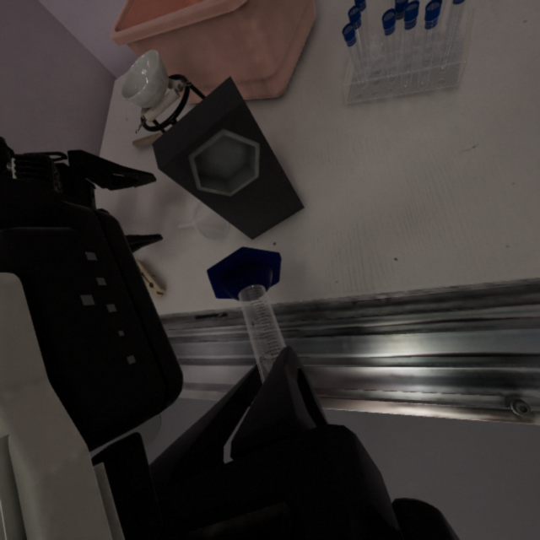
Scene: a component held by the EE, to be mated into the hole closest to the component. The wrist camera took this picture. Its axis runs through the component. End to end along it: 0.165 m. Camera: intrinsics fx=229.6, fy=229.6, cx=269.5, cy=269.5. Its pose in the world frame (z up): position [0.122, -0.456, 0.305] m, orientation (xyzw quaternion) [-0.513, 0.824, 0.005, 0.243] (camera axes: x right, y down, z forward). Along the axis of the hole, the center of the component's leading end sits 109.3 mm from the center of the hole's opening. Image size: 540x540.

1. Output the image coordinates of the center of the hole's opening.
x=227, y=167

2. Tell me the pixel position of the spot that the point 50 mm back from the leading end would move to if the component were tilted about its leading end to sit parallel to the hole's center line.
x=269, y=338

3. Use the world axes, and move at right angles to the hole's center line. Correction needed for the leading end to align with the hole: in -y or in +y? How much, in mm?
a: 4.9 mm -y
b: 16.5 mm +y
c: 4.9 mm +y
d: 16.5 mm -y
d

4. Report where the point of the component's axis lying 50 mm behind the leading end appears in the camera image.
x=265, y=336

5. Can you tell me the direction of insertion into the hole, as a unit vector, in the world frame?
[1.00, 0.00, 0.00]

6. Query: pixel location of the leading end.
x=245, y=273

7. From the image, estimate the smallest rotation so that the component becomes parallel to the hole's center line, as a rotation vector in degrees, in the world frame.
[0, -11, -2]

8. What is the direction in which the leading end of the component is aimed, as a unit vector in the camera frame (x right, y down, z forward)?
[-0.31, -0.77, 0.56]

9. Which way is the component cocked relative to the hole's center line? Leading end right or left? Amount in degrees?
right, 1°

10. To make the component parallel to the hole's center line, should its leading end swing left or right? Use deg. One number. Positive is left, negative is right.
1

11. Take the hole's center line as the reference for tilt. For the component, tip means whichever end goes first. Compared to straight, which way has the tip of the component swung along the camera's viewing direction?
Away from the camera

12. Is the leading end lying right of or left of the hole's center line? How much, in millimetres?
left, 18.0 mm

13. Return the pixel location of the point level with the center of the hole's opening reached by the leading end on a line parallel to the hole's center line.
x=208, y=173
